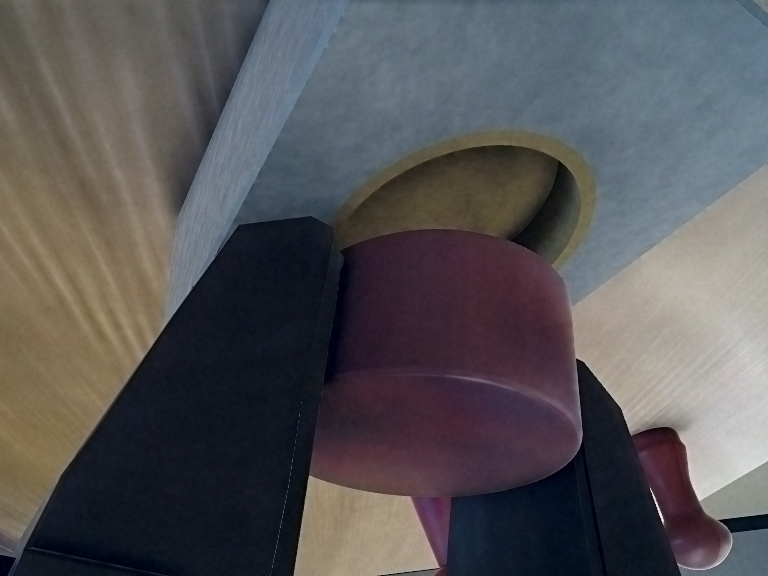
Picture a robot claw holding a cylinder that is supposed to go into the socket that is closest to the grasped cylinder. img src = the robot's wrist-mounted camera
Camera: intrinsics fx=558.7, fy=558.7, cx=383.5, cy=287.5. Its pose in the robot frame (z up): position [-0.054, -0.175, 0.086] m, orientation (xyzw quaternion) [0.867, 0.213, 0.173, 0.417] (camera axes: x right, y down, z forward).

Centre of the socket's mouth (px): x=449, y=254
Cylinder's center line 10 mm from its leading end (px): x=414, y=391
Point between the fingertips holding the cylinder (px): x=413, y=335
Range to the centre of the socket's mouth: 8.6 cm
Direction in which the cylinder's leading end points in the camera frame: [0.12, -0.80, 0.59]
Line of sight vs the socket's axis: 52 degrees
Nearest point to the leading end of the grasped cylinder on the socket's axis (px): x=467, y=326
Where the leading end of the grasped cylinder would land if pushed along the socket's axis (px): x=406, y=249
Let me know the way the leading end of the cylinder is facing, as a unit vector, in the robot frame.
[0.20, 0.13, -0.97]
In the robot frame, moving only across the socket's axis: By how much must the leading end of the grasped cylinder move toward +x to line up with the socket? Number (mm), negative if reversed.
6.7
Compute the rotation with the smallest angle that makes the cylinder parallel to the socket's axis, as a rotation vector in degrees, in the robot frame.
[-8, 12, 0]
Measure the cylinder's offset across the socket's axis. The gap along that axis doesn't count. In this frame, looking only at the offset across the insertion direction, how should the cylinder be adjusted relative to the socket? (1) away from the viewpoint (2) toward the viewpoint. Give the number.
1
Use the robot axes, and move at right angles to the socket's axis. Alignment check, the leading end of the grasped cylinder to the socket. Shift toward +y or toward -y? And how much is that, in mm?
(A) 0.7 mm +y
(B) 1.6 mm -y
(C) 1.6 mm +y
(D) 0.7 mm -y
C
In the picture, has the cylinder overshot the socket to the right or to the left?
It has overshot to the left.
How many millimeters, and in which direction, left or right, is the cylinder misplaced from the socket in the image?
6.0 mm, left
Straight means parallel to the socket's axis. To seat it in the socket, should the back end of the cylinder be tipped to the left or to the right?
right
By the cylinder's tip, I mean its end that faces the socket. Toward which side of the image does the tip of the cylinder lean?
Right
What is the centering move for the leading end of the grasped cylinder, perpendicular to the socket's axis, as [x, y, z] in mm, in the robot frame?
[6.7, 1.6, 0.0]
